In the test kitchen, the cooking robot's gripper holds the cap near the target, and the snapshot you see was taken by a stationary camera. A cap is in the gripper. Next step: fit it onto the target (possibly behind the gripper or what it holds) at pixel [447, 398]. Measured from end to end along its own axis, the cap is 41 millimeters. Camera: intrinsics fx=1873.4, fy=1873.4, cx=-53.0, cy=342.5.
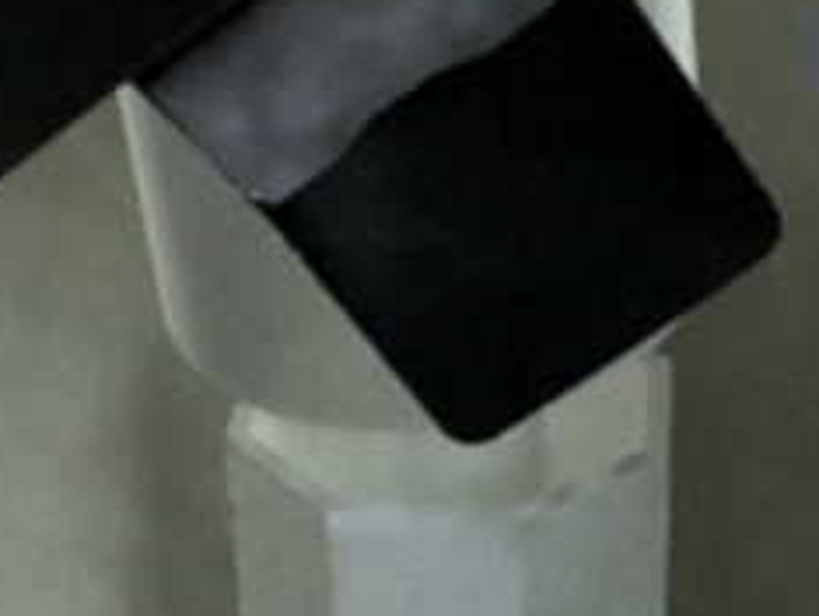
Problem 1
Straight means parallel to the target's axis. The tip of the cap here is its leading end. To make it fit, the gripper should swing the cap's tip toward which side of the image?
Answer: Left
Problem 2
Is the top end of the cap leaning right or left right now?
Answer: Left
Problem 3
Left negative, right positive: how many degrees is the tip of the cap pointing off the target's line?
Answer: 4°
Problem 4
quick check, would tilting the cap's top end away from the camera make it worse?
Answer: no
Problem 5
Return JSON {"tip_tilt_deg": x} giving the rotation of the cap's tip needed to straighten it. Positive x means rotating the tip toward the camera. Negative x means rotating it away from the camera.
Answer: {"tip_tilt_deg": 8}
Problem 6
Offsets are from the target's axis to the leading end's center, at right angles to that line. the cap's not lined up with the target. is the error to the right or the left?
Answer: to the left
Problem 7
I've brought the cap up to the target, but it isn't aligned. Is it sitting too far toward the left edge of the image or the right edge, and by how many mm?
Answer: The left edge, 1.1 mm
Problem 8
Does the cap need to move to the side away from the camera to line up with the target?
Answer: No
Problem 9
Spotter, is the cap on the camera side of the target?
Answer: No
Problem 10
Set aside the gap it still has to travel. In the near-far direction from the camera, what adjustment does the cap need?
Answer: Move it nearer the camera.
